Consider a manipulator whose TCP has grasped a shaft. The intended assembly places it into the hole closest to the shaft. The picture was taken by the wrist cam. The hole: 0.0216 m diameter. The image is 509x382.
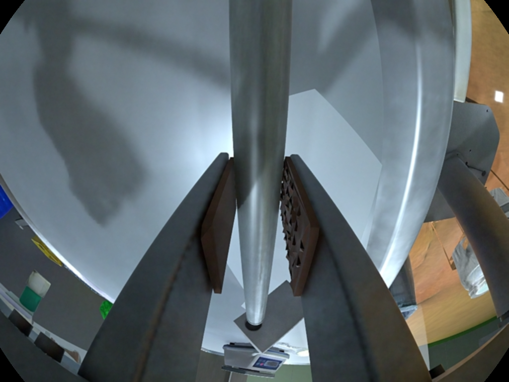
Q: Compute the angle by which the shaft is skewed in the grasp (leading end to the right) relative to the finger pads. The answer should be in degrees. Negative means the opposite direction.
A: 1
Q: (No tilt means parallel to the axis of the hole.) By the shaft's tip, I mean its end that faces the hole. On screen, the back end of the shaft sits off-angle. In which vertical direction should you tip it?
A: Down
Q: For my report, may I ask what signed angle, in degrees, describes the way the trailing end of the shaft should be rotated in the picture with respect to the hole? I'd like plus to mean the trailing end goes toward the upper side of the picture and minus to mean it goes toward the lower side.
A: -2°
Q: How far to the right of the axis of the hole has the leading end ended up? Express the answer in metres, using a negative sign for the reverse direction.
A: 0.002
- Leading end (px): (255,317)
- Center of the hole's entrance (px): (253,322)
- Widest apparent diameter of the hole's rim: 18 px
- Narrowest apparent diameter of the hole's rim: 16 px
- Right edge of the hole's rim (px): (262,322)
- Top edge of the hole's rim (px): (253,315)
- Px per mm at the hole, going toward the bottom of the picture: 0.7
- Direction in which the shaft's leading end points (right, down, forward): [0.00, 0.79, 0.61]
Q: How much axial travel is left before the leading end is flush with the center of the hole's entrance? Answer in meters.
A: Can't tell exactly when looking along the axis: roughly 0.025 to 0.053 m. A side view would settle it.
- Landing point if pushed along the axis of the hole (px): (255,324)
